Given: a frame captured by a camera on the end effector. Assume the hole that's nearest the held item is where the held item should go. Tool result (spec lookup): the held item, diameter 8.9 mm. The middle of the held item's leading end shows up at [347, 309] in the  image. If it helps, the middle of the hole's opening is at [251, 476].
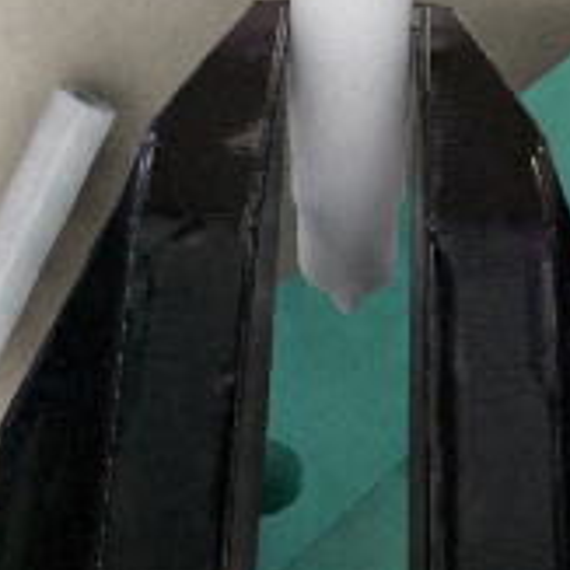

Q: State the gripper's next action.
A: Tilt the held item's back end 4° to the far side, pivoting on its leading end. Move the held item 8.5 mm left. Then guide it straight in.
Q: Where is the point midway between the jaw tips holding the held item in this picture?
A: [351, 21]
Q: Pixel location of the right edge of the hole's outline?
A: [305, 475]
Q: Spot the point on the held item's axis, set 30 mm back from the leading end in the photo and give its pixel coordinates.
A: [350, 32]
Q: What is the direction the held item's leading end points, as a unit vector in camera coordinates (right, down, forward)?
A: [0.04, 0.74, 0.67]
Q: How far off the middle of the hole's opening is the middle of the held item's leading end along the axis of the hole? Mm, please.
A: 20.6 mm
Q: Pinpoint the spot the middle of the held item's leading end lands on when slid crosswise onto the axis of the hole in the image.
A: [245, 310]
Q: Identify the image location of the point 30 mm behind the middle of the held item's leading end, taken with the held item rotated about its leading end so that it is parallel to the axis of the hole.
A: [349, 15]
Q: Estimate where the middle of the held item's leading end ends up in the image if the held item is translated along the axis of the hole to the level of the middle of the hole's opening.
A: [346, 475]
